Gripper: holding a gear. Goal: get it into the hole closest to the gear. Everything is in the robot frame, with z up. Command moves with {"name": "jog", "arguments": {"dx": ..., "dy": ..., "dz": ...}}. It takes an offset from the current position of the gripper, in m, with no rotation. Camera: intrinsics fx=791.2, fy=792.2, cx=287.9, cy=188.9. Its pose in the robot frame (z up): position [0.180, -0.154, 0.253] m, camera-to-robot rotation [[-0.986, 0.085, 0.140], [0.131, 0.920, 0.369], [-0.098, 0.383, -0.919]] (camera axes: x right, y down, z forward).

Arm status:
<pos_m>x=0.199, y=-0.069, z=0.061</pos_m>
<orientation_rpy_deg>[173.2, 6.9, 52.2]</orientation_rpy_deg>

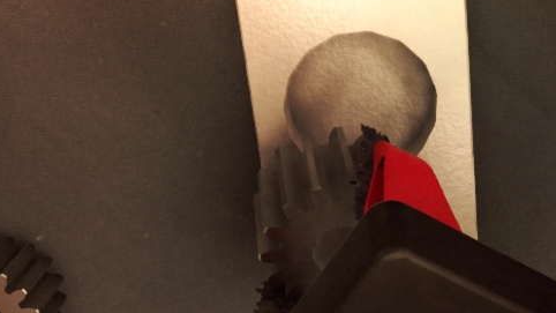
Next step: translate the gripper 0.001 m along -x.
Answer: {"name": "jog", "arguments": {"dx": -0.001, "dy": 0.000, "dz": 0.000}}
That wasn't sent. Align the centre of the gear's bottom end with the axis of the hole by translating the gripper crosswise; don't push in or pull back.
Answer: {"name": "jog", "arguments": {"dx": -0.010, "dy": -0.018, "dz": 0.000}}
